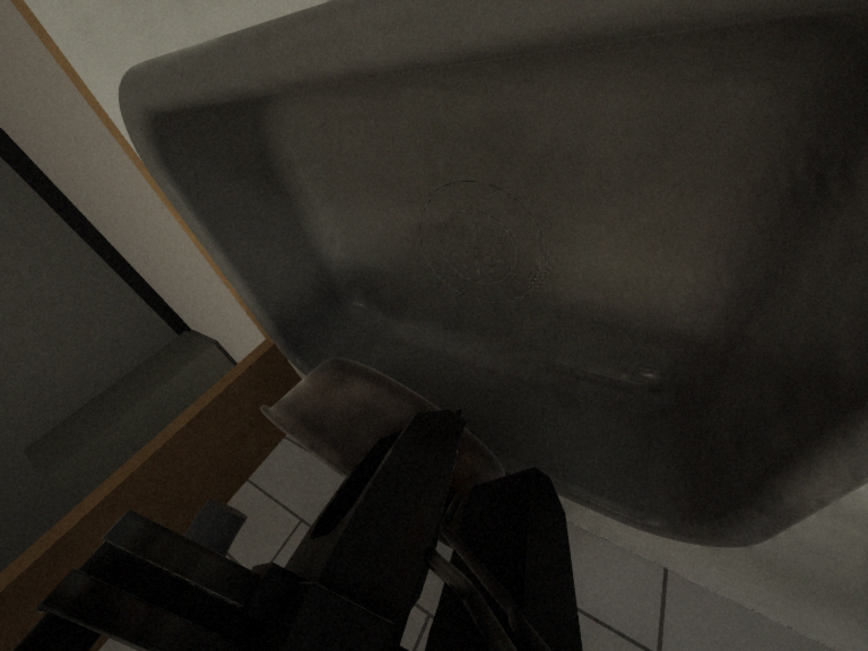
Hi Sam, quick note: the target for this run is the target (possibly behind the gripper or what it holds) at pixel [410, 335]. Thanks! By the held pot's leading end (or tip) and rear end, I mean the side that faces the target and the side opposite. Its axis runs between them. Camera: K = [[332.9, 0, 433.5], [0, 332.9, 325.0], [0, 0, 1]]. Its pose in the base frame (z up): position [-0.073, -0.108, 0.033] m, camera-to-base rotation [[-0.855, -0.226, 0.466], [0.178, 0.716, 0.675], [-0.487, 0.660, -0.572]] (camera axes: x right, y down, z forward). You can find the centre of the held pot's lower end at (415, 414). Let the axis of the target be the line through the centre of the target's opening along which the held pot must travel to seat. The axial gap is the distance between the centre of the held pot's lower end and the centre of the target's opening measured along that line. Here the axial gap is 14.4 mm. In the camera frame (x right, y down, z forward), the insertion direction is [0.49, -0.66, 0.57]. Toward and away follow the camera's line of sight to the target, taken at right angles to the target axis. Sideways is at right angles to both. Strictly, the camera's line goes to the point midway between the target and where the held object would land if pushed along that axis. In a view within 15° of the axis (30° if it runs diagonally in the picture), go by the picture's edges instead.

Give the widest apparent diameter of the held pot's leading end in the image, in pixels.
204 px
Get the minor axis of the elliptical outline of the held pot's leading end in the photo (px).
34 px
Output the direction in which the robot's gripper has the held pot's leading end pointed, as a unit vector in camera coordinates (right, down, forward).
[0.52, -0.76, 0.39]
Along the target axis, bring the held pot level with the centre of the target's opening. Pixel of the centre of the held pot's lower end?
(432, 388)
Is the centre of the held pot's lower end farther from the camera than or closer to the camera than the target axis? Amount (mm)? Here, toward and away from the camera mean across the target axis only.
Farther, 26.0 mm
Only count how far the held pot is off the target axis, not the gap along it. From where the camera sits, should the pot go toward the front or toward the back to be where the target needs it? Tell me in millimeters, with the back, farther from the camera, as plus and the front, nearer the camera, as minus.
-26.0 mm
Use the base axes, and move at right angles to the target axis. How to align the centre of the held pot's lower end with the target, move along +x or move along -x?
+x
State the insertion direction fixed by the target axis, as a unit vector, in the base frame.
[0.00, 0.00, -1.00]
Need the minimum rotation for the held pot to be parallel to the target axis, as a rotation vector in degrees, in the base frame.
[11, -5, 0]
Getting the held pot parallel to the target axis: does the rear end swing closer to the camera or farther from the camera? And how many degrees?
Closer, 12 degrees
